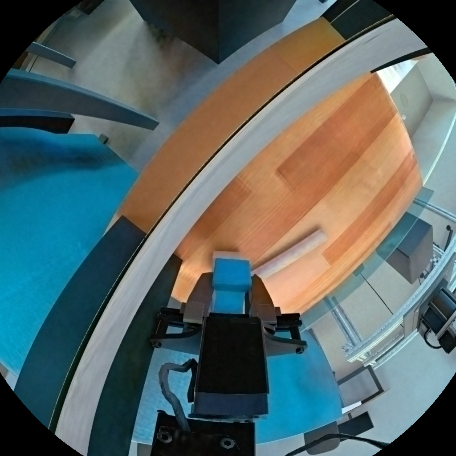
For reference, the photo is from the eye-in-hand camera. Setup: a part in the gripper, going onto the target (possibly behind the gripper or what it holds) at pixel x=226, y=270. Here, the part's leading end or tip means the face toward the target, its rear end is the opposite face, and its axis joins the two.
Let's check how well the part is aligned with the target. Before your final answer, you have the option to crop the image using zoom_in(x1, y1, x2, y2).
zoom_in(200, 240, 300, 340)
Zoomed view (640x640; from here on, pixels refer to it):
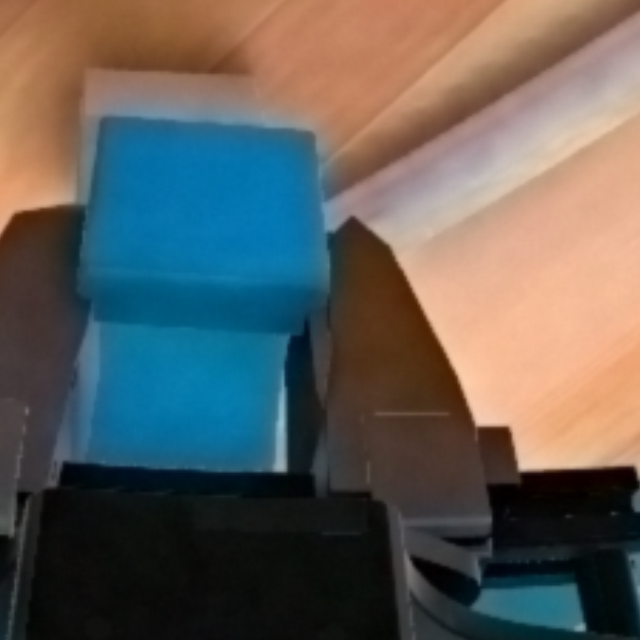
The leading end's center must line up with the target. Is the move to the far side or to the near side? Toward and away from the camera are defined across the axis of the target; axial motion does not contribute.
far side
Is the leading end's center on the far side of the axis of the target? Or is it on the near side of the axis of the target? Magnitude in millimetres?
near side, 1.7 mm
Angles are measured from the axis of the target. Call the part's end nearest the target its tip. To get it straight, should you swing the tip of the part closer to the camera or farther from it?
farther
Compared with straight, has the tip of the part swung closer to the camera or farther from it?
closer
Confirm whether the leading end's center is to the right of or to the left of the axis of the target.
right
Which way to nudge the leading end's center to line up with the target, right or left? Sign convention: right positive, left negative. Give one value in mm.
-2.2
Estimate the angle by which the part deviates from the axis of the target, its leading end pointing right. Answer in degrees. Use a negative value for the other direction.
+6
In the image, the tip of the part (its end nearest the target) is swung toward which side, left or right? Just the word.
right
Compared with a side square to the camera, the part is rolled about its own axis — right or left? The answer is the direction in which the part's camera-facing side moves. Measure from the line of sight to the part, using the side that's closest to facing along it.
right
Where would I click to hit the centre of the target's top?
[166, 192]
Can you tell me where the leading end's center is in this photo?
[190, 274]
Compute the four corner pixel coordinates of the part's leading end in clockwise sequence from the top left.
[99, 108], [317, 124], [262, 404], [87, 391]
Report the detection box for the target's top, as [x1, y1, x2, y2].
[75, 113, 264, 262]
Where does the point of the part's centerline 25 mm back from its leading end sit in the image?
[185, 407]
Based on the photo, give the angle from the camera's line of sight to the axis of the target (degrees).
37 deg
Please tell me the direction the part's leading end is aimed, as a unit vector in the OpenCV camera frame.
[0.03, -0.48, 0.88]
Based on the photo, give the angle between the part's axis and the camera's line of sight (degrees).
46 deg
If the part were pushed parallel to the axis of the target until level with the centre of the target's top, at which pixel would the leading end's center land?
[179, 182]
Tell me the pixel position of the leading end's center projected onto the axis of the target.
[175, 284]
